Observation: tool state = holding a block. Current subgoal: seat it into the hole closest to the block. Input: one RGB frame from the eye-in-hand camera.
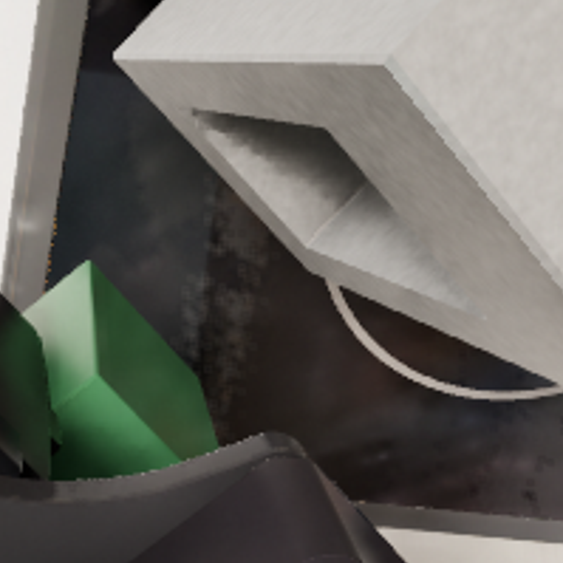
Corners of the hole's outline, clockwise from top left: [177, 105], [325, 127], [489, 321], [306, 247]
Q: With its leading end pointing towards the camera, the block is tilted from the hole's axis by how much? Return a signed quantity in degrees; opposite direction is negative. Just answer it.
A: +12.1
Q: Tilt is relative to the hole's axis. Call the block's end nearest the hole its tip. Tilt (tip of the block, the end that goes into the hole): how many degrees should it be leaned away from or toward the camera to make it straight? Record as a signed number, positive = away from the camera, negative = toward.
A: 12.1°
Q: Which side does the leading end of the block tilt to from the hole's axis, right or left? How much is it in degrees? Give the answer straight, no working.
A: Right, 8.8°
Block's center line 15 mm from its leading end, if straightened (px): [78, 461]
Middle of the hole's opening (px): [313, 200]
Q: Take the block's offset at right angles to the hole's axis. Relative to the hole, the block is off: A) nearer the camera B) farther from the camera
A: B
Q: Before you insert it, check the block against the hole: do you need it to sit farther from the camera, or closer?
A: Closer
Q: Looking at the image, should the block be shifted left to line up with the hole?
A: Yes
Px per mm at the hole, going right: 7.9
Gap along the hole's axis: 30 mm
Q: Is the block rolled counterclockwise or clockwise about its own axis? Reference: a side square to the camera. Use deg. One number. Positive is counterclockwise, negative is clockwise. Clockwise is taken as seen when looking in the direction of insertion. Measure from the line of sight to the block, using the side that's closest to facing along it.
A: -23.6
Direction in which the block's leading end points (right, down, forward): [0.76, -0.62, -0.20]
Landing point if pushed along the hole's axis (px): [314, 208]
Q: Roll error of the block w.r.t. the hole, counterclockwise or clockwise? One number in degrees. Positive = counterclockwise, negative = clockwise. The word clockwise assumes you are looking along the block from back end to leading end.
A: +4.3
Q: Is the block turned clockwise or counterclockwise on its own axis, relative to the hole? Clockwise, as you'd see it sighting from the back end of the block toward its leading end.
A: Counterclockwise
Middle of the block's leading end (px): [157, 376]
